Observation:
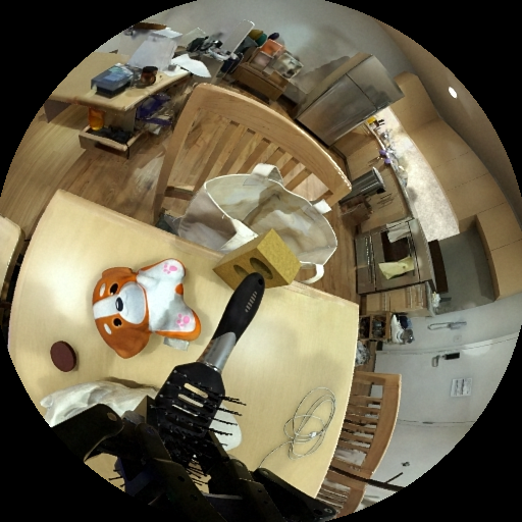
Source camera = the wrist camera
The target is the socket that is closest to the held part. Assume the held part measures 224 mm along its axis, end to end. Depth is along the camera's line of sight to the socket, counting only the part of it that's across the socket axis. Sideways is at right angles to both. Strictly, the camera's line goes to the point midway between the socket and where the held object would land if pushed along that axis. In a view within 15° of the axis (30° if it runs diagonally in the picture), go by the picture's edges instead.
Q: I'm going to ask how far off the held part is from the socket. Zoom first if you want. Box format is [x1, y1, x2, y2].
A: [170, 230, 290, 350]
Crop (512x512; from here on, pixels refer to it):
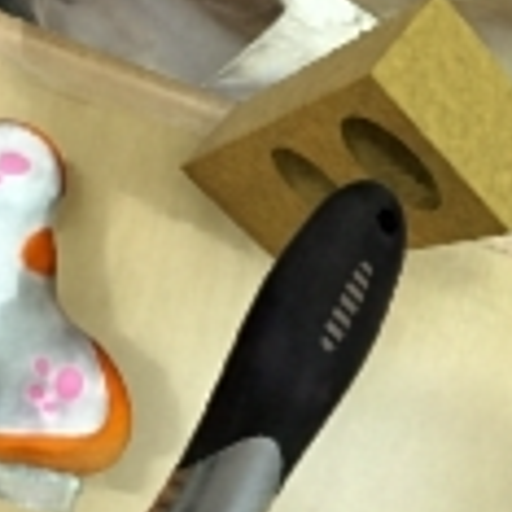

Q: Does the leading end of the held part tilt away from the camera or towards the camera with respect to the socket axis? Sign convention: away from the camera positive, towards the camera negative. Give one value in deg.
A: 13

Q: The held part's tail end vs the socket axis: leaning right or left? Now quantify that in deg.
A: right, 6 degrees

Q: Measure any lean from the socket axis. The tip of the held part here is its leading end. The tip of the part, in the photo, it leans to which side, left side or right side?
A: left
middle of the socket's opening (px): (390, 165)
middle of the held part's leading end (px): (386, 190)
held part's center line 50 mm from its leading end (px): (305, 344)
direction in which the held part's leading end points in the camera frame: [0.34, -0.60, 0.72]
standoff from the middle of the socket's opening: 5.4 mm
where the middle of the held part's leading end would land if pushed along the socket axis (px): (397, 175)
